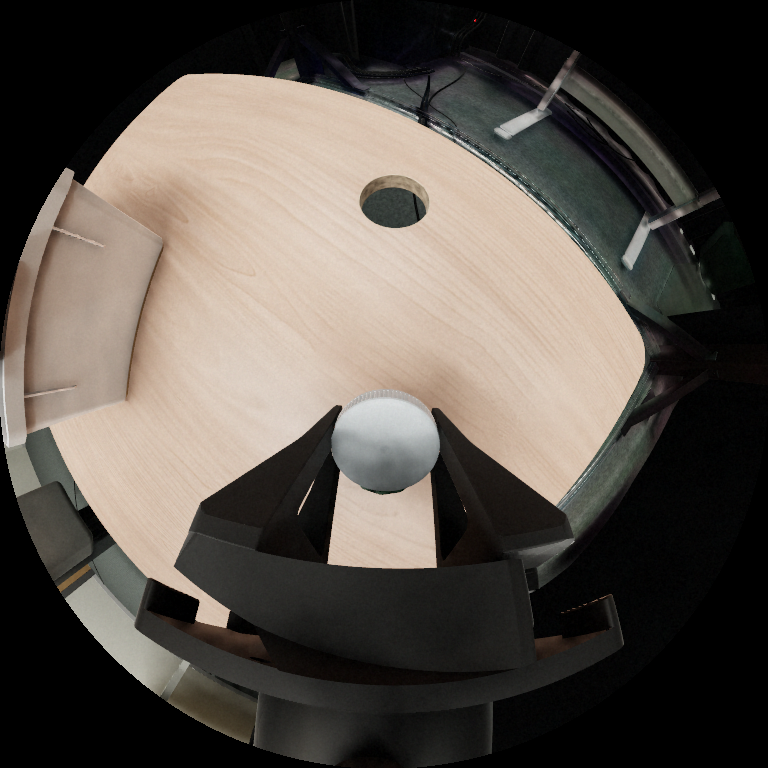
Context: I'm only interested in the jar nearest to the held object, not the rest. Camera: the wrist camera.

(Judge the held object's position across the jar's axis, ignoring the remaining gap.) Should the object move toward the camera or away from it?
away

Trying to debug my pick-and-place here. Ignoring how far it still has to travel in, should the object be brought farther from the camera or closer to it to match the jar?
Farther

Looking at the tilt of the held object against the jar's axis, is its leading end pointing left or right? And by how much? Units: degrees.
Right, 1 degree

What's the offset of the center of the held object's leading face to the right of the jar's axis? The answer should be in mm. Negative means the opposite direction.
0

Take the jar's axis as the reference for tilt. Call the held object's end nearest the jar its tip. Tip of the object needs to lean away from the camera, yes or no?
Yes

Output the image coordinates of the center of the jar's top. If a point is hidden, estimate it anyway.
(384, 460)

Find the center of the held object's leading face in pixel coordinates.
(385, 438)

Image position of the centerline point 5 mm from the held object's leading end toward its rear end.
(385, 444)

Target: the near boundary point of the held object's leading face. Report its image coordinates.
(385, 388)

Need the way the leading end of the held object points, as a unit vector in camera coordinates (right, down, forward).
[0.03, -0.30, 0.95]

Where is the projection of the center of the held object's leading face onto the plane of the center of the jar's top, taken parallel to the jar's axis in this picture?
(385, 431)

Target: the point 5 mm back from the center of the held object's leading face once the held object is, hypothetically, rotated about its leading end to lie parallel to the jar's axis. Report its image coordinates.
(385, 441)
